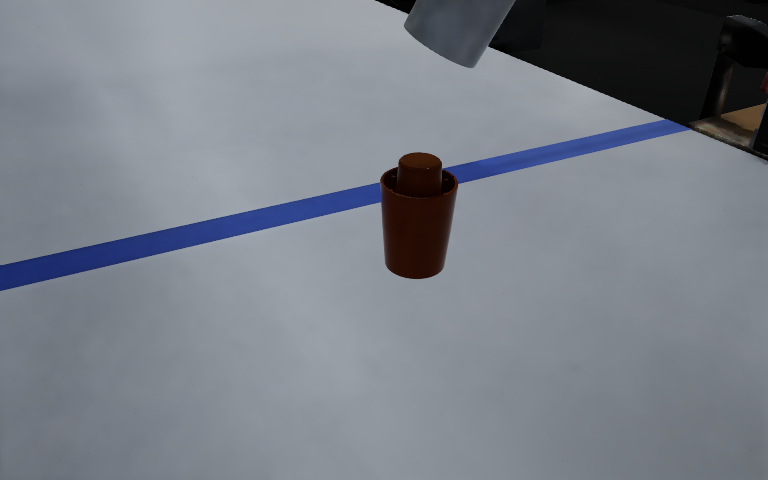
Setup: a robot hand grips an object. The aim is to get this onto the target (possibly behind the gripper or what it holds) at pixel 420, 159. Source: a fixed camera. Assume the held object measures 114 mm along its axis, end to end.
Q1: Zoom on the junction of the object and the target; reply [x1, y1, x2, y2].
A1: [310, 0, 550, 240]
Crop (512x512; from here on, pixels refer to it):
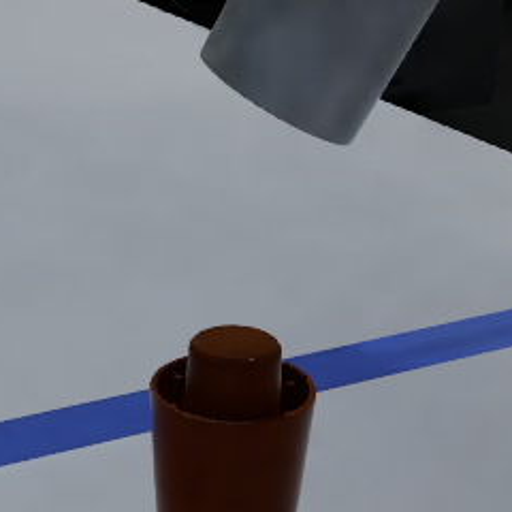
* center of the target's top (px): (235, 340)
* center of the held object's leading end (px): (275, 99)
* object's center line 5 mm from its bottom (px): (301, 53)
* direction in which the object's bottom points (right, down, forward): [-0.48, 0.77, 0.43]
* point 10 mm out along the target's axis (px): (240, 252)
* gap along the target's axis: 25 mm
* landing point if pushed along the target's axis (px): (260, 333)

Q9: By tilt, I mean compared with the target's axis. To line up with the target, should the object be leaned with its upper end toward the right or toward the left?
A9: Its upper end should be leaned toward the left.

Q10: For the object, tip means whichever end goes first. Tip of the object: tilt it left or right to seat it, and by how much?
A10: Right by 27°

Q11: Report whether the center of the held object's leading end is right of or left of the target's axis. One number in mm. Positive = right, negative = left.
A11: 3

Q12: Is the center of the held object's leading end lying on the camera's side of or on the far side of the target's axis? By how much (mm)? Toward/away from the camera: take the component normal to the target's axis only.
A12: far side, 2 mm

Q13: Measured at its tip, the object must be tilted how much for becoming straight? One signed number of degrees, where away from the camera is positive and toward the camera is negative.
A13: +4°

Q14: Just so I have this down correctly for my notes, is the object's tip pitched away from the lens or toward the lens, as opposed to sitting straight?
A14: Toward
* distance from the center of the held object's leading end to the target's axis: 4 mm
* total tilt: 27 degrees
